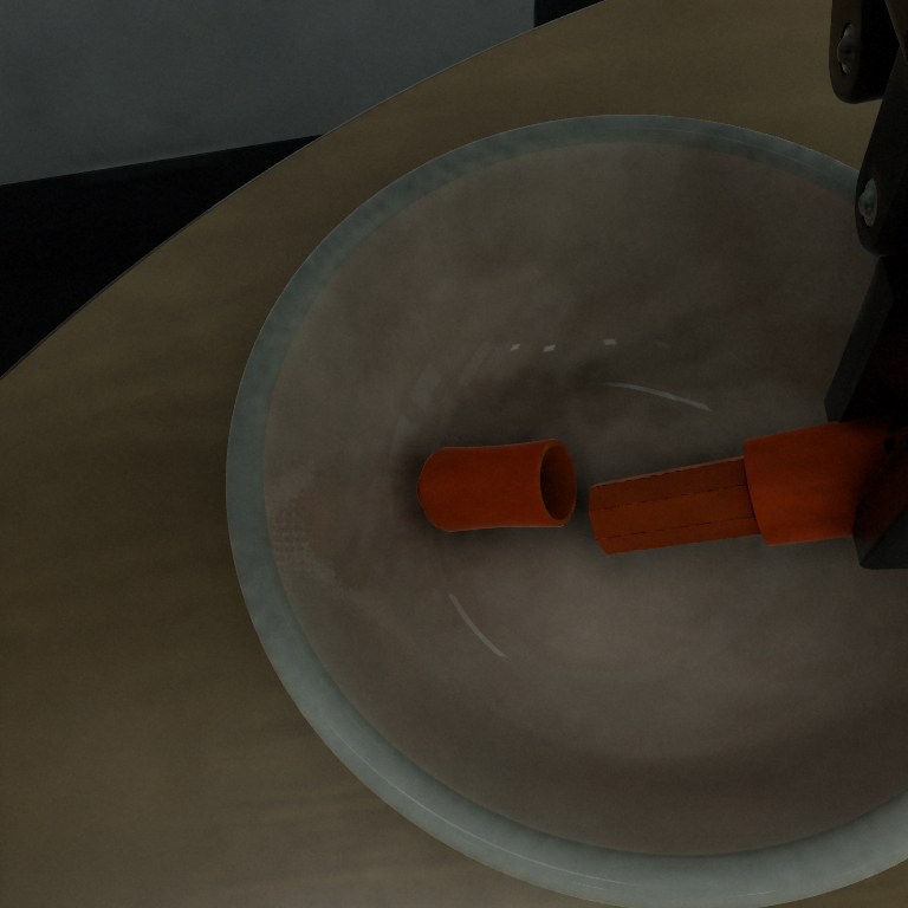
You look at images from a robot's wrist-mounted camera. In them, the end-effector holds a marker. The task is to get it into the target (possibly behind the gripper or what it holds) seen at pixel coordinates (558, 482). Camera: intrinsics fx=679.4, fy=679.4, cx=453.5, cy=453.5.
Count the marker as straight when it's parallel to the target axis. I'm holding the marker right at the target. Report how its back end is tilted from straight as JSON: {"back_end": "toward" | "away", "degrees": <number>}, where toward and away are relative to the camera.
{"back_end": "away", "degrees": 4}

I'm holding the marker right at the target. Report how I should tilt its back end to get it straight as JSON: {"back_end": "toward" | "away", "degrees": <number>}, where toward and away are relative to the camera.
{"back_end": "toward", "degrees": 4}

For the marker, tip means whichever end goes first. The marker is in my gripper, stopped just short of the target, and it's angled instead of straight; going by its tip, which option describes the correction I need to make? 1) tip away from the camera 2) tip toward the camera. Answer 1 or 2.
1

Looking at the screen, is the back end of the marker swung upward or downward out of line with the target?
upward

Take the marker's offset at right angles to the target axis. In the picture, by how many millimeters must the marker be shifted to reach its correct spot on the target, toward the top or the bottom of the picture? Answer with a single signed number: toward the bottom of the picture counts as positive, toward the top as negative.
-7.1 mm

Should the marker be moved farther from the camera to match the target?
Yes
